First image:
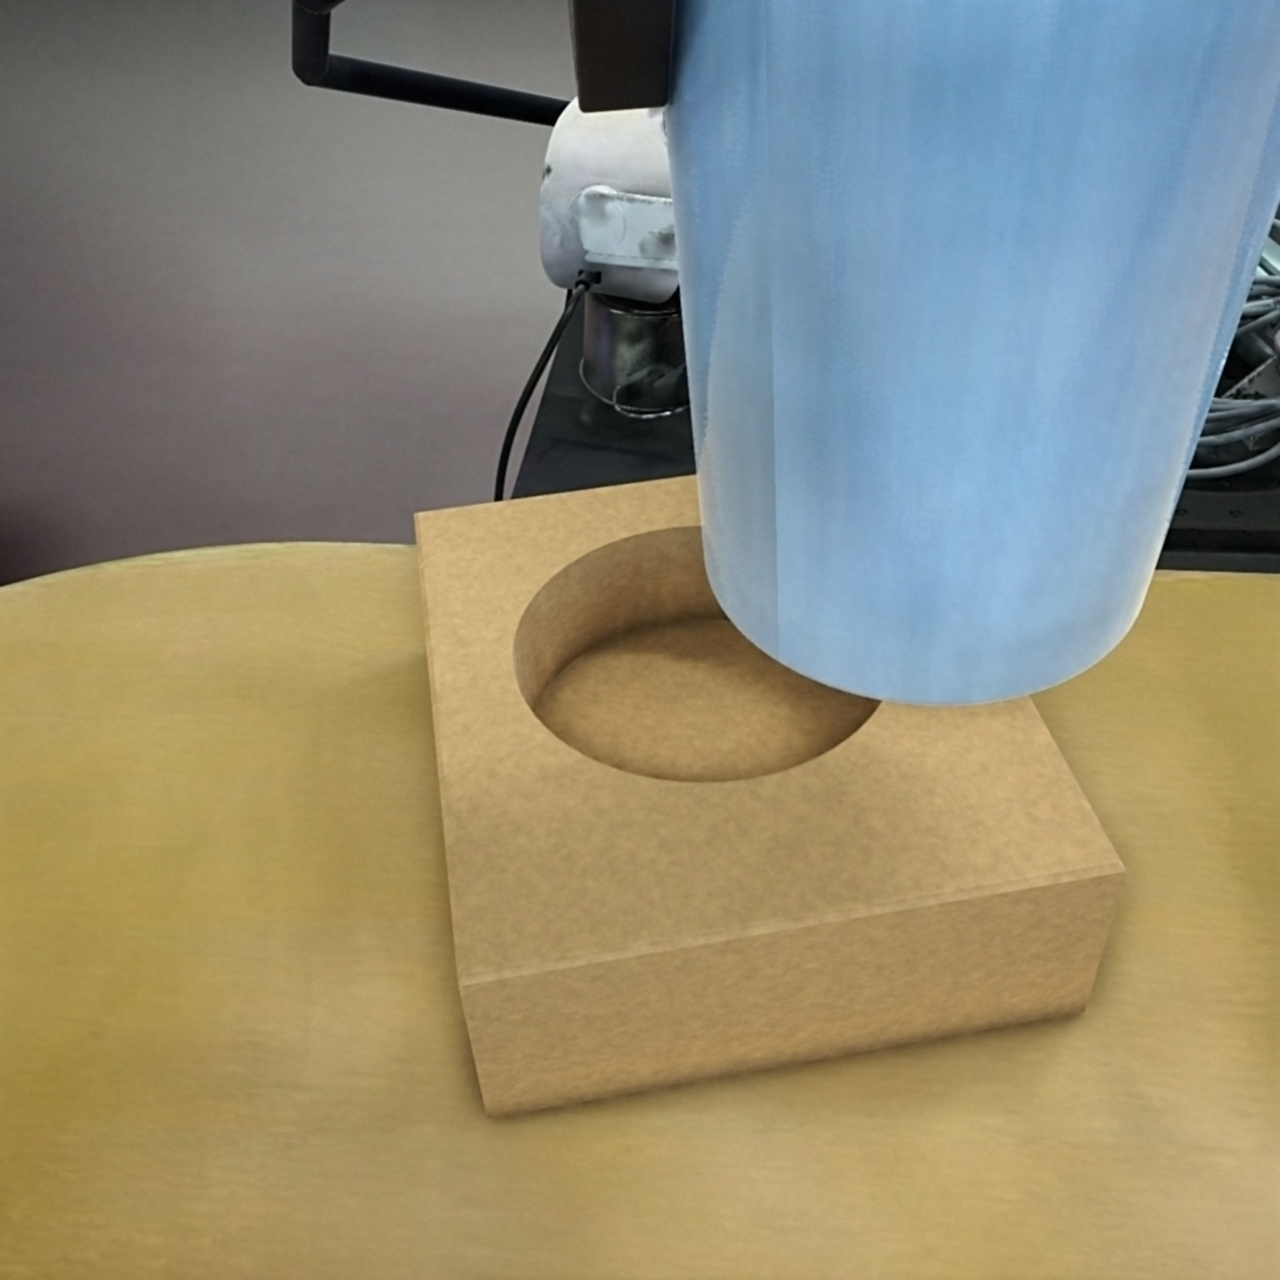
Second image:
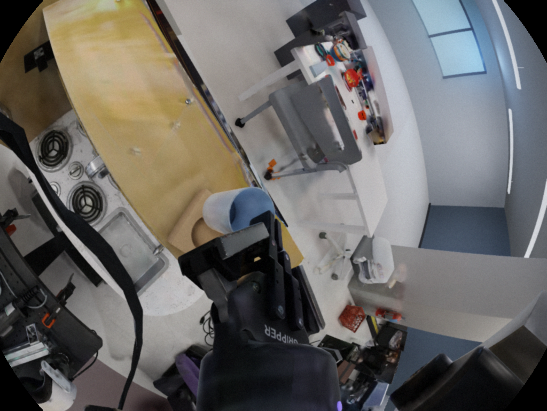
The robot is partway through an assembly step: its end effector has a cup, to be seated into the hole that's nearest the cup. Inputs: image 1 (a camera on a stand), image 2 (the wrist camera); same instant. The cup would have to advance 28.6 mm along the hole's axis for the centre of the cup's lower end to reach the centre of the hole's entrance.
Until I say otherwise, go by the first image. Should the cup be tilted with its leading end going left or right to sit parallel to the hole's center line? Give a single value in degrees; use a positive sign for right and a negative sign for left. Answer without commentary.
0
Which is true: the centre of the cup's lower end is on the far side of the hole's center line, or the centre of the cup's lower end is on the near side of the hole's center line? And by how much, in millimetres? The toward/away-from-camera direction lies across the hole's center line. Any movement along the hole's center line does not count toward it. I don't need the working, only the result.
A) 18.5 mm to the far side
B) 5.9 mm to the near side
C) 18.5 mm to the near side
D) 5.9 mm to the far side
C
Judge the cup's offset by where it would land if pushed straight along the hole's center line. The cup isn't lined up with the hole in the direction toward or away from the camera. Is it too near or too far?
Too near
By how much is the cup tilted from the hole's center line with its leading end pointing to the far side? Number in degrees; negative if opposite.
+1
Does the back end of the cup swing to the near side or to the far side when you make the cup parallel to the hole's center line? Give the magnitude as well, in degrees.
1° to the far side
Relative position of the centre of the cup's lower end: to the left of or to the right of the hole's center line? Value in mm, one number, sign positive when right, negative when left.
+22.8
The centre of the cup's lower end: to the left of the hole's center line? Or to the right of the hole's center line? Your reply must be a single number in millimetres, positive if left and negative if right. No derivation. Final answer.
-22.8
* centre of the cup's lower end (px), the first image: (919, 559)
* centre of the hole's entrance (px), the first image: (703, 641)
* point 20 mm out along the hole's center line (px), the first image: (701, 508)
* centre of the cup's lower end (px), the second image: (219, 211)
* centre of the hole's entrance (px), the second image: (209, 234)
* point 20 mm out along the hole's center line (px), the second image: (215, 237)
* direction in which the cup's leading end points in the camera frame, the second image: [-0.65, -0.02, 0.76]
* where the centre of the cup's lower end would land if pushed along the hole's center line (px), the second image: (209, 210)
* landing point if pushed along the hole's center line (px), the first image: (895, 762)
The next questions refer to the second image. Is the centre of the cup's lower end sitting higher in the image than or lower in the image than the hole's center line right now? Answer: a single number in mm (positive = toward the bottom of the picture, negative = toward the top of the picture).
-28.5
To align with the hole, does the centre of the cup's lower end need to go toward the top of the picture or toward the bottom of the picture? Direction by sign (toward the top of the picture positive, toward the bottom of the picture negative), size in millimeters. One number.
-28.5
